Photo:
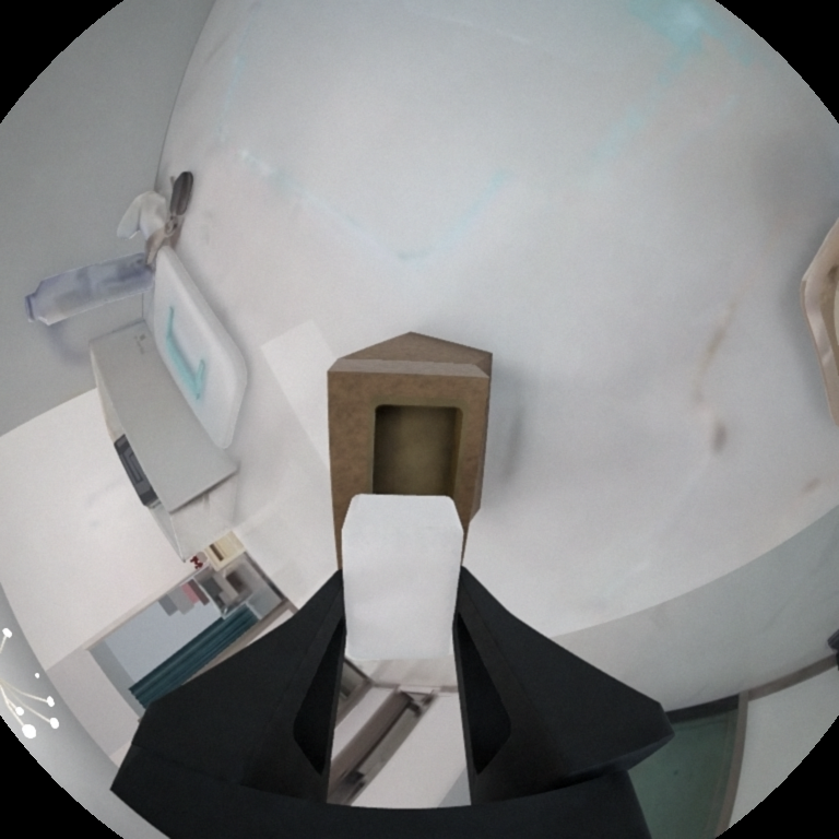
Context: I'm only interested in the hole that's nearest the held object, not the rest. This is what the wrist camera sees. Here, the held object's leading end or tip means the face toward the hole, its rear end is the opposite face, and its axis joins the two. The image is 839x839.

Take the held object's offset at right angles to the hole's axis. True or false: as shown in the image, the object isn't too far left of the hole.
False
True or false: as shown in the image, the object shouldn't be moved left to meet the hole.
True
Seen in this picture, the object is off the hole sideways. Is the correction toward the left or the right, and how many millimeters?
Toward the right, 8 mm
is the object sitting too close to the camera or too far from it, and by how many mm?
too far from the camera, 16 mm
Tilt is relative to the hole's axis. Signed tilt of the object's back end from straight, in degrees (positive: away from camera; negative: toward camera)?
-9.3°
